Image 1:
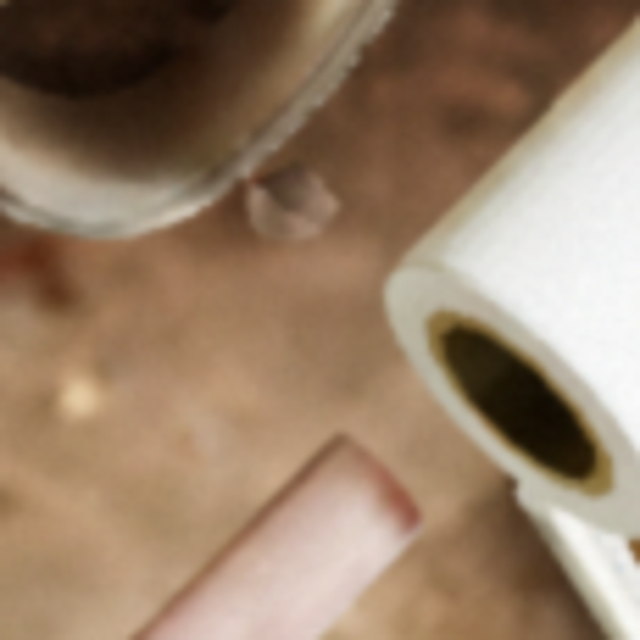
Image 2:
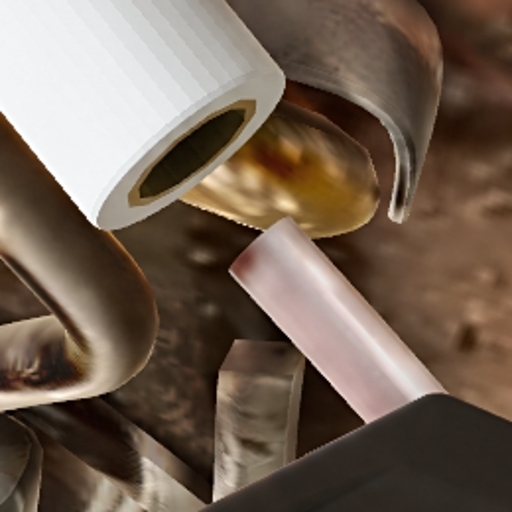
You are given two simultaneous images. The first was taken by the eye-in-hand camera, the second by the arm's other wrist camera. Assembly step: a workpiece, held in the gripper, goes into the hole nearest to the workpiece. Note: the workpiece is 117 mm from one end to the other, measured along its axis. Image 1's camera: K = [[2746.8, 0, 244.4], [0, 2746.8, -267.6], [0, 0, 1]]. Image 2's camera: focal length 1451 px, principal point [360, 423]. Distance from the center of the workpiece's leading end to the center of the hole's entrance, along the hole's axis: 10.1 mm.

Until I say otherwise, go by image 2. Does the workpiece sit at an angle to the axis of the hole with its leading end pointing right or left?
Left
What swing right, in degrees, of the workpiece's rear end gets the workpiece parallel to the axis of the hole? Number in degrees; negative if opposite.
-3
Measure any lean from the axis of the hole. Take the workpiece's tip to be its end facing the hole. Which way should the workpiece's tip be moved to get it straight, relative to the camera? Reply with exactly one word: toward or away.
away
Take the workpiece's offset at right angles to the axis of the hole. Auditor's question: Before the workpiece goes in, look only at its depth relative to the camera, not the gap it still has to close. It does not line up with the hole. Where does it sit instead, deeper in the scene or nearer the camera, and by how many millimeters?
Deeper in the scene, 3.1 mm
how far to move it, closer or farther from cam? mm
closer, 3.1 mm
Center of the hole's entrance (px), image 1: [518, 403]
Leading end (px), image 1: [378, 480]
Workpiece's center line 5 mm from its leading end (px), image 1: [321, 537]
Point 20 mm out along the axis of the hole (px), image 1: [305, 634]
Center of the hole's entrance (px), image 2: [192, 154]
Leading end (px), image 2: [259, 244]
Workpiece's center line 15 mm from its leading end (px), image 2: [363, 359]
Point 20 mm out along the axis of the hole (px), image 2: [325, 318]
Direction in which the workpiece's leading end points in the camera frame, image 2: [-0.67, -0.74, 0.00]
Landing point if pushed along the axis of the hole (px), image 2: [193, 162]
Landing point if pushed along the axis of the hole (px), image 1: [483, 368]
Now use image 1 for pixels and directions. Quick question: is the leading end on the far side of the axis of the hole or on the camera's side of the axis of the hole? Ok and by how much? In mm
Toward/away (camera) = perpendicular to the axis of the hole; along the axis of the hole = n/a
Camera's side, 0.2 mm
